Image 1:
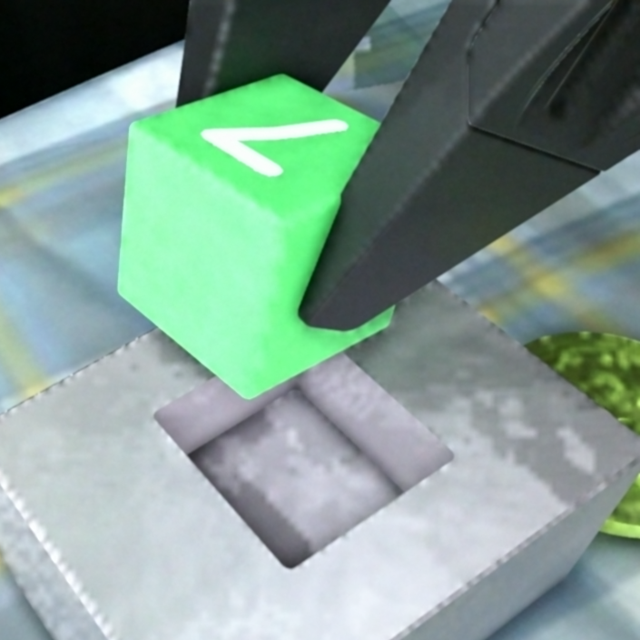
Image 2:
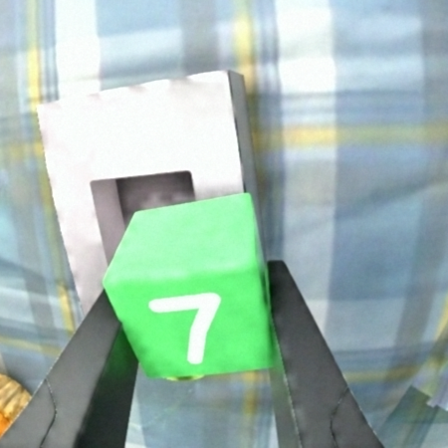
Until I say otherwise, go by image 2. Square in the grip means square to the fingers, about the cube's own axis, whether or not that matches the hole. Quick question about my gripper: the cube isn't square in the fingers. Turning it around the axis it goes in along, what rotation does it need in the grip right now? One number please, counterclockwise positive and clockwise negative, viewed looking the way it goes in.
-11°
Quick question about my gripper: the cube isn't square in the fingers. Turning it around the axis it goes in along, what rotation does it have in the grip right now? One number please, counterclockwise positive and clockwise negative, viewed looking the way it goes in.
11°
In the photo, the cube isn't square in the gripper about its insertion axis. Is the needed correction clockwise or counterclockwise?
Clockwise
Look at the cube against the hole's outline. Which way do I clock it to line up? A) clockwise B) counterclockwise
A
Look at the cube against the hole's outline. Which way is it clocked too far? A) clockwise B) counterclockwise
B
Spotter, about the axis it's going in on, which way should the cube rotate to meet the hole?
Clockwise
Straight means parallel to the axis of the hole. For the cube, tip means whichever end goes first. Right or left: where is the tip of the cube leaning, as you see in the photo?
left
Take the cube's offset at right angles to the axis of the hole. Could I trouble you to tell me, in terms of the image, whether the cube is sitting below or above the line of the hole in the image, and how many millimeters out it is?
Below, 2.2 mm
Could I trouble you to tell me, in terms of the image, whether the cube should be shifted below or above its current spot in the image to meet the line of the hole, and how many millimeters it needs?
Above, 2.2 mm
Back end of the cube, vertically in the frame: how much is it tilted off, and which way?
9°, down
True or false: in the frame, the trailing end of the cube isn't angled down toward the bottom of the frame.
False
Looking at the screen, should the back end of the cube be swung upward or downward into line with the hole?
upward
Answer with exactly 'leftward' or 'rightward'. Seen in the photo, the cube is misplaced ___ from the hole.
rightward
